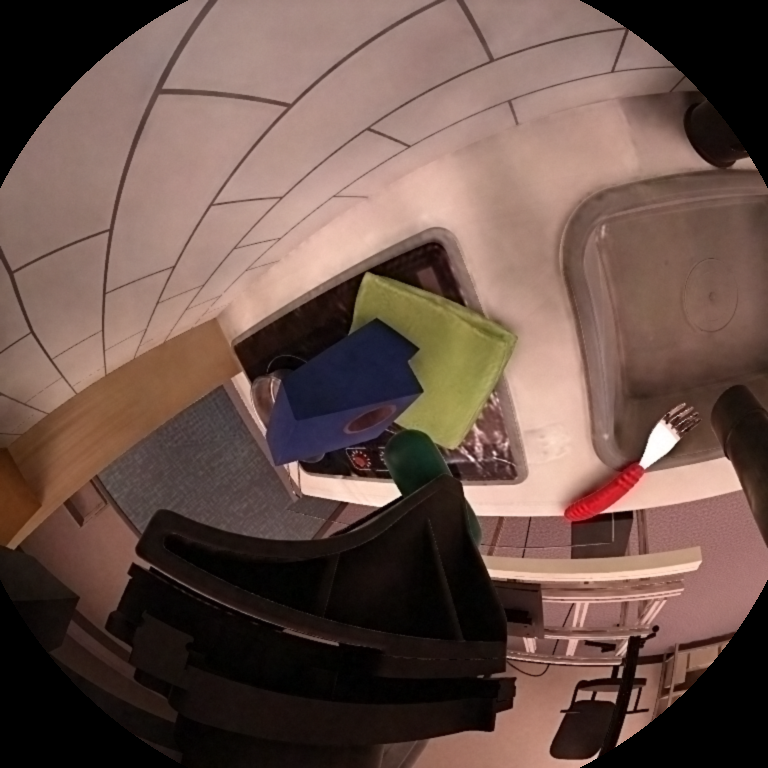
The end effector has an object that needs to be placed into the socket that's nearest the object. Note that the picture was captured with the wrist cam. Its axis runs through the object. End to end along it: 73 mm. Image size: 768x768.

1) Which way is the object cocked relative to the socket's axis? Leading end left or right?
left

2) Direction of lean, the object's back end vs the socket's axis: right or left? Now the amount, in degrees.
right, 2°

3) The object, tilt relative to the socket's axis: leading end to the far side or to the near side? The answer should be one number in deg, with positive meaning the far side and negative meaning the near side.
-3

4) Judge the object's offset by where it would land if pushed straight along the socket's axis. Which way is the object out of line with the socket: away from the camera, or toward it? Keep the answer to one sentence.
It is out of line toward the camera.

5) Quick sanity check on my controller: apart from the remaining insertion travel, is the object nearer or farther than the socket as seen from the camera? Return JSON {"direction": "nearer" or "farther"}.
{"direction": "nearer"}
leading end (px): (397, 432)
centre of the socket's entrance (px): (370, 419)
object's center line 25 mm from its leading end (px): (422, 477)
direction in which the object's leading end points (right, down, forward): [-0.46, -0.83, 0.32]
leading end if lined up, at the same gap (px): (382, 446)
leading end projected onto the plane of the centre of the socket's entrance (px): (383, 404)
